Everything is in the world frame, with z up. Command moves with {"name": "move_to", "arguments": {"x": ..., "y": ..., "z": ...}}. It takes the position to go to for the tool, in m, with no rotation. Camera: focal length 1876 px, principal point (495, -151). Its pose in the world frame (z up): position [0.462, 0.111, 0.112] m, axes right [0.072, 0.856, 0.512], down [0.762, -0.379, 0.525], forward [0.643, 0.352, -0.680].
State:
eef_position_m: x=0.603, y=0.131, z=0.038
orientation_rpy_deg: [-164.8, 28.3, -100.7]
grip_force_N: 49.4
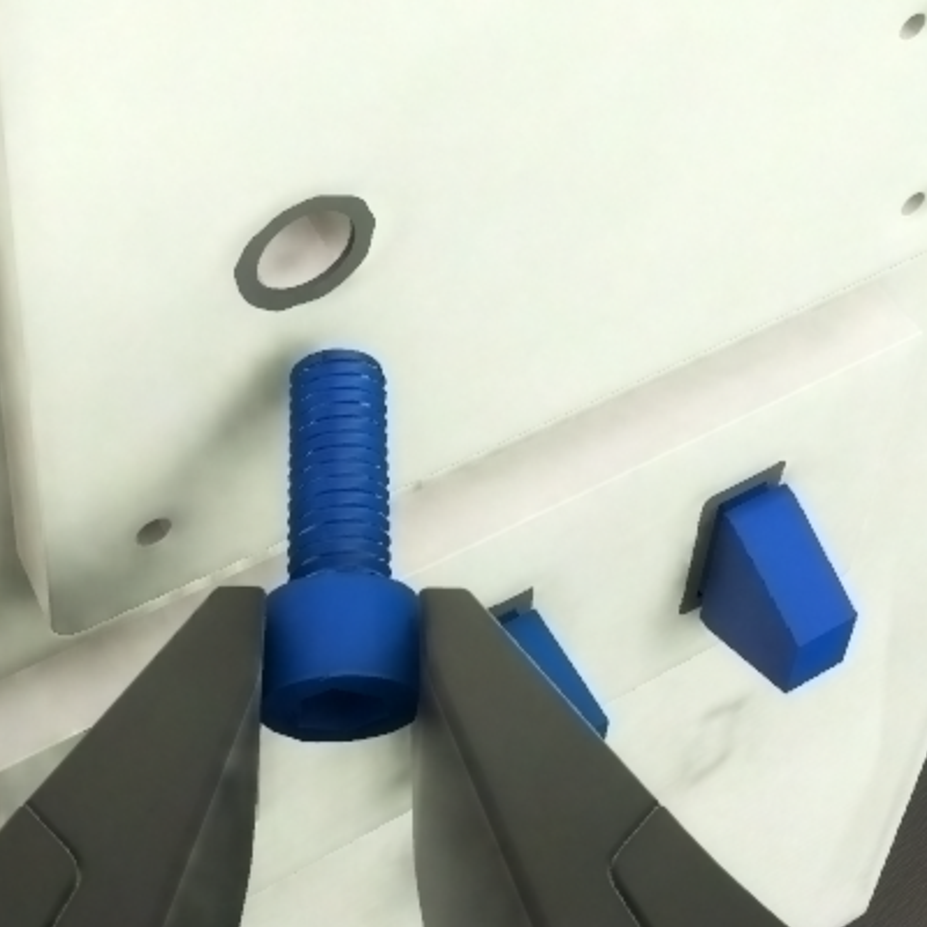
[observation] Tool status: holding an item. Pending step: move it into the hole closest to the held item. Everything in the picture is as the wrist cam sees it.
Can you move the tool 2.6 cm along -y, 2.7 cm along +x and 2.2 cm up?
{"name": "move_to", "arguments": {"x": 0.630, "y": 0.105, "z": 0.060}}
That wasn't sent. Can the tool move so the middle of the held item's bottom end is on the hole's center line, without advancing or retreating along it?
{"name": "move_to", "arguments": {"x": 0.593, "y": 0.132, "z": 0.038}}
